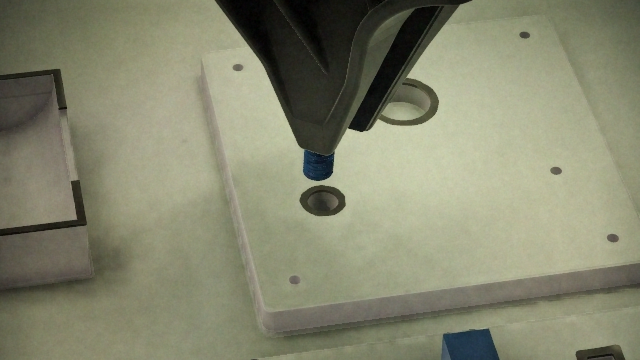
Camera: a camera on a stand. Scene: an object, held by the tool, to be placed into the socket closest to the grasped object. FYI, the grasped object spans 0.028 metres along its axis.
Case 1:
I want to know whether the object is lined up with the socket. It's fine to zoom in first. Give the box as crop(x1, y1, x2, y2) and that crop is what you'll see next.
crop(220, 120, 370, 270)
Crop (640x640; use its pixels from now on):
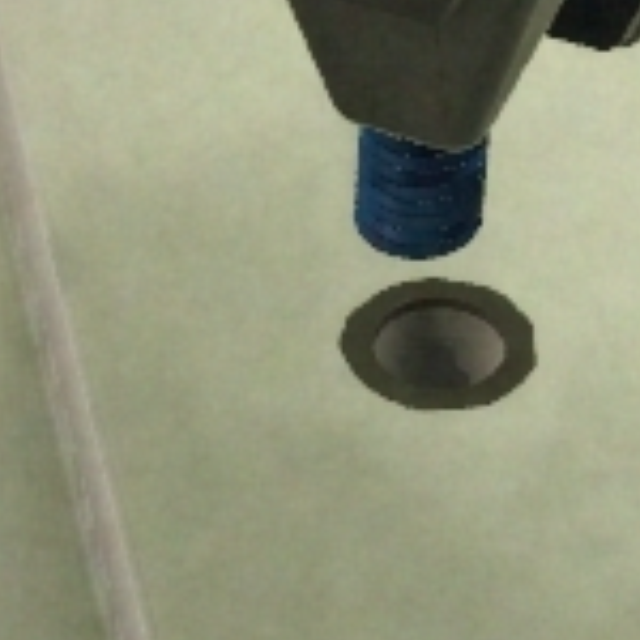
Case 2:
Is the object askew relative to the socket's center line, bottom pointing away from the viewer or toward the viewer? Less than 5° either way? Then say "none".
none
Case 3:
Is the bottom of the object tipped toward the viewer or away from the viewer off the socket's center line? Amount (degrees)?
0°
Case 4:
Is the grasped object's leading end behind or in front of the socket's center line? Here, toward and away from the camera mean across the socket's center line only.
in front
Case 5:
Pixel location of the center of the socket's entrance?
(439, 343)
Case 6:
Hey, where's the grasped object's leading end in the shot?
(418, 220)
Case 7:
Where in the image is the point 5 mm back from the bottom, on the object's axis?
(422, 164)
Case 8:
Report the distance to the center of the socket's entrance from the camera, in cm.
56.9 cm
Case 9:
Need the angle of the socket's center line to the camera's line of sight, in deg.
46
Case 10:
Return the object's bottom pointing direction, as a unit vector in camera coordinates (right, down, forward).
[-0.05, 0.72, 0.69]
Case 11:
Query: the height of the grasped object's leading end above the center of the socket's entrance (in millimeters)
17.7
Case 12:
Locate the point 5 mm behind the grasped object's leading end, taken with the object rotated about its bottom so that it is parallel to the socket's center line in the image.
(419, 163)
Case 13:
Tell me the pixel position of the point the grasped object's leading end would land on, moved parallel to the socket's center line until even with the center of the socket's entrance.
(411, 416)
